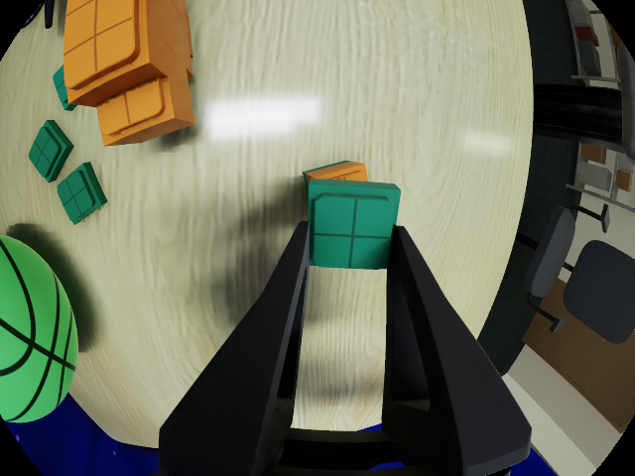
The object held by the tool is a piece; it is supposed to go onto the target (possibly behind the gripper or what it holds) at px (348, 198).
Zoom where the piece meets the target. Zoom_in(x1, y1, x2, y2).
zoom_in(200, 100, 420, 320)
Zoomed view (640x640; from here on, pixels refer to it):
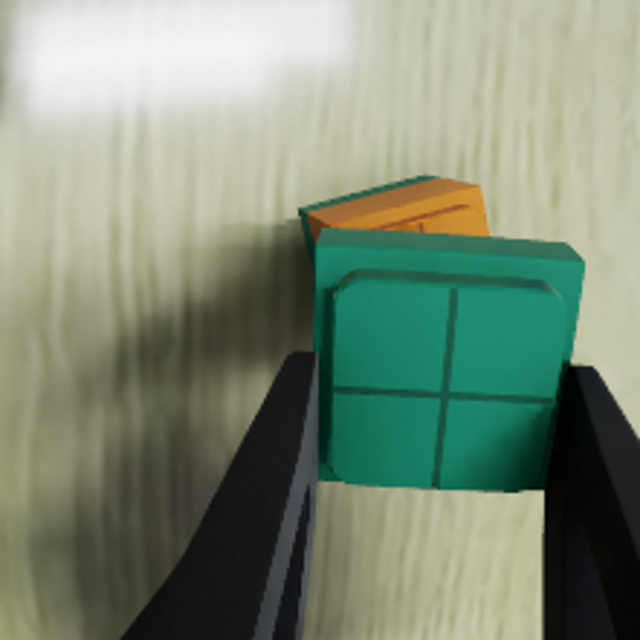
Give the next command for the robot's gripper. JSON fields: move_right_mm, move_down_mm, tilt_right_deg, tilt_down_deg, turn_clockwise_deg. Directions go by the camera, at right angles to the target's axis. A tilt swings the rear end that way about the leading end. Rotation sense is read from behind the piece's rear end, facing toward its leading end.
{"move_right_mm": 16.0, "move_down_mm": 1.6, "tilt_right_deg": 19, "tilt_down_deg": -4, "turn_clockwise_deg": -15}
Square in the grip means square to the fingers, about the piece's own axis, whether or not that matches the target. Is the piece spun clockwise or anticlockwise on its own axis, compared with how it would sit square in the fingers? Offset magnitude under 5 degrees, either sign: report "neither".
neither
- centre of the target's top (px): [433, 287]
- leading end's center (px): [437, 349]
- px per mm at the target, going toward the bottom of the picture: 5.1
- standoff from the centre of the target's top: 40.8 mm
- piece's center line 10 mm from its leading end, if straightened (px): [469, 374]
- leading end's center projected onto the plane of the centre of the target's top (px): [352, 283]
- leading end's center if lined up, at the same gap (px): [540, 351]
